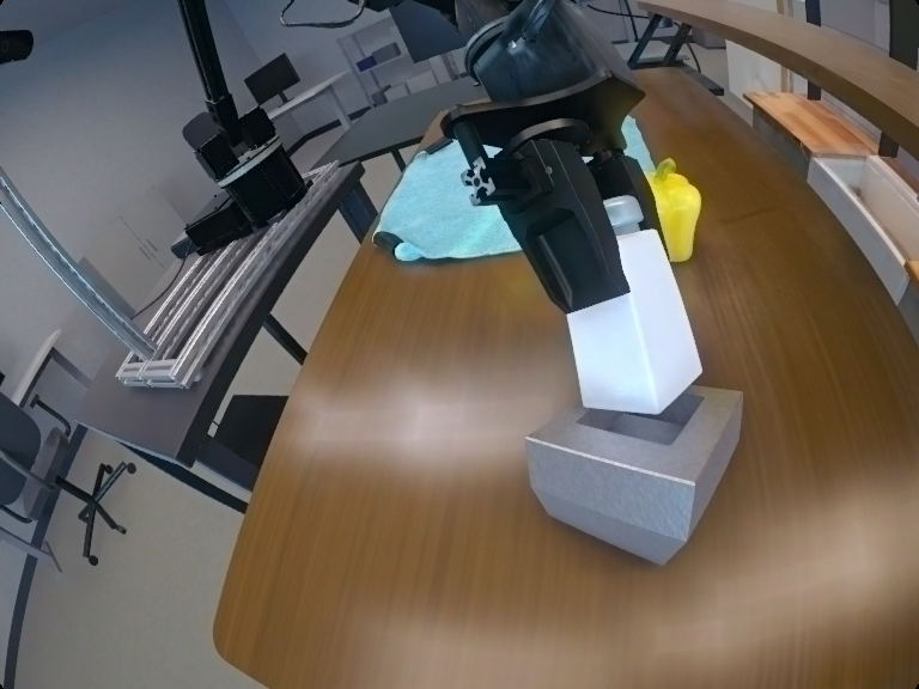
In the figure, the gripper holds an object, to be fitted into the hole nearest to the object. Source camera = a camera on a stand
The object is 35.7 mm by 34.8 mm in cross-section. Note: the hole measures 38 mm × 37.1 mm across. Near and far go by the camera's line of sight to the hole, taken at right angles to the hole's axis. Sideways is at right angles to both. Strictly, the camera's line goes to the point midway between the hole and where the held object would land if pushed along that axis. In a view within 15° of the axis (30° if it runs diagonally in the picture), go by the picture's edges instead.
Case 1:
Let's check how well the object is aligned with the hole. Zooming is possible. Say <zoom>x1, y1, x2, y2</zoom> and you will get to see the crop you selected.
<zoom>490, 240, 710, 460</zoom>
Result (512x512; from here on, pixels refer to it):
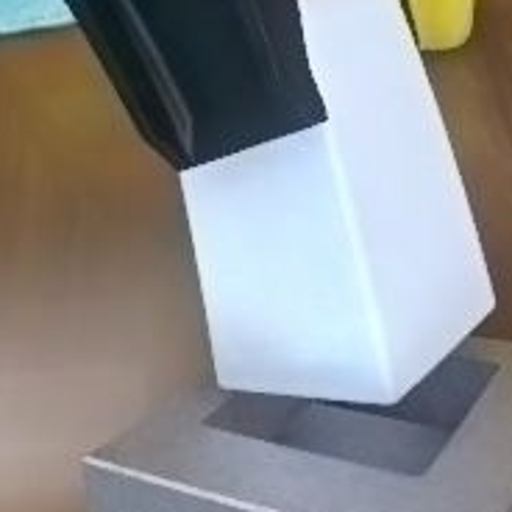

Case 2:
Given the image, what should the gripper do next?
Tilt the object's rear end 10° right and 3° toward the camera, pivoting on its leading end. Roll it 8° counterclockwise, as seen from its rear end. Shift the object 6.5 mm toward the camera. Then guide it straight in.
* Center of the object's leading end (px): [360, 349]
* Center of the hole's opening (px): [357, 394]
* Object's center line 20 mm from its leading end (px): [332, 230]
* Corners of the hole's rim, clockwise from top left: [193, 426], [308, 334], [503, 361], [422, 478]
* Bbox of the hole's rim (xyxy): [193, 334, 503, 478]
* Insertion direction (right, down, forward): [0.19, 0.95, 0.24]
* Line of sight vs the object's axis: 69°
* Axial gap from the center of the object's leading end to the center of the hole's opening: 4.6 mm
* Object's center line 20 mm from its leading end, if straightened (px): [355, 228]
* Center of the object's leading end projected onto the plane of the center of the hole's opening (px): [361, 376]
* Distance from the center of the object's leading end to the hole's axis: 6.6 mm
